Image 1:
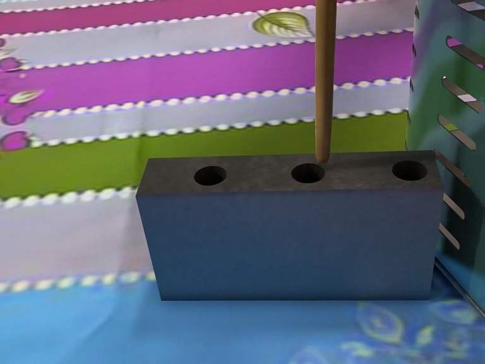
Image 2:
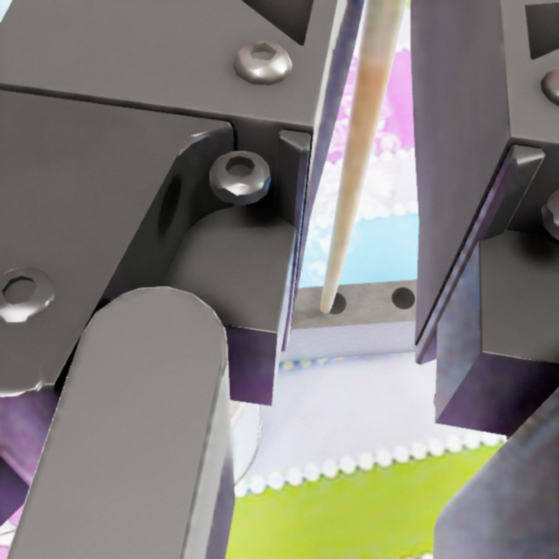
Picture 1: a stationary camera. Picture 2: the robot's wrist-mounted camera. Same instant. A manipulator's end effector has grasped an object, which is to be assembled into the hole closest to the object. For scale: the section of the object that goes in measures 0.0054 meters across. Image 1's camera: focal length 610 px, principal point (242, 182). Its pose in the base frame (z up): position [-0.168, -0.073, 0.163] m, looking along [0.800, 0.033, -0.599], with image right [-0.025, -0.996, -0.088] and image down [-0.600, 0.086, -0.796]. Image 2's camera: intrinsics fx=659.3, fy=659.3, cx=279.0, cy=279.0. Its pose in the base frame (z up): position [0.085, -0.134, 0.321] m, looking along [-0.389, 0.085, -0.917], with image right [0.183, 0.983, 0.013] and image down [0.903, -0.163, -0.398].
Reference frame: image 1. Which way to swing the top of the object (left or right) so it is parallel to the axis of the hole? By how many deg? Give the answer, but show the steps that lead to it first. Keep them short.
Leading end at (322, 162)
30 mm back along its center line: (325, 72)
If it were straight, that would be at (321, 76)
The difference has a component of 4.0 px right
At about 3.52 px/mm, that's 4.0 / 3.52 = 1.1 mm
Its top leans asin(1.1 / 30) = 2° that way, so its leading end points left
=> left, 2°
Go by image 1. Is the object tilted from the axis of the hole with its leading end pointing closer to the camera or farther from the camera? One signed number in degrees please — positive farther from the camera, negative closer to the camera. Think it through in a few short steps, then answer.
If it were straight, the object would be seen about 55° from end-on
It's seen about 60° from end-on
Its top leans 60 - 55 = 5° farther from the camera, so its leading end points closer to the camera
=> -5
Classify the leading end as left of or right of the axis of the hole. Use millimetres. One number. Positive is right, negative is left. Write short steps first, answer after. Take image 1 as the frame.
Leading end at (322, 162), hole at (308, 173)
Gap along the axis ≈ 1.5 mm
Pushed straight in, it lands at (322, 166)
Its miss has a component of 14.9 px right
Scale that way ≈ 3.21 px/mm
Offset = 14.9 / 3.21 = 4.6 mm
=> +4.6
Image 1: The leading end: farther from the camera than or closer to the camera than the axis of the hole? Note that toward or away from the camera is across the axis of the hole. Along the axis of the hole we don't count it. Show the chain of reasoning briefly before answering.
Image 1: leading end at (322, 162), hole at (308, 173)
Image 2: leading end at (325, 309), hole at (334, 303)
Let g be the gap along the axis, d the offset away from image 1's camera, and s the offset to the right in image 1
s ≈ 4.6 mm
In image 1 it looks 3.2 mm out along the axis: 0.8 g + 0.59 d - 0.01 s = 3.2
In image 2 it looks -3.8 mm out along the axis: 0.38 g - 0.88 d - 0.3 s = -3.8
Solving: g = 1.5 mm, d = 3.4 mm
=> farther
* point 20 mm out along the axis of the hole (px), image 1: (306, 118)
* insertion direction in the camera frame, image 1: [0.09, 0.80, 0.60]
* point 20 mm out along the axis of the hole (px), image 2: (338, 285)
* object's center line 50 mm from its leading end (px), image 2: (331, 274)
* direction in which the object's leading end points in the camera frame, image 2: [0.02, 0.30, 0.95]
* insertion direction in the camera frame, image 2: [-0.01, 0.40, 0.92]
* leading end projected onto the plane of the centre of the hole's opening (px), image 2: (325, 311)
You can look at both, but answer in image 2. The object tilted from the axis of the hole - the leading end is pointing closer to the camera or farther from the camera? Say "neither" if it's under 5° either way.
farther
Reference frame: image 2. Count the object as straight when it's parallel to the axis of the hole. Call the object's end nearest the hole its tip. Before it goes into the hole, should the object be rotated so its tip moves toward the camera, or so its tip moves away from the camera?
It should be rotated so its tip moves toward the camera.
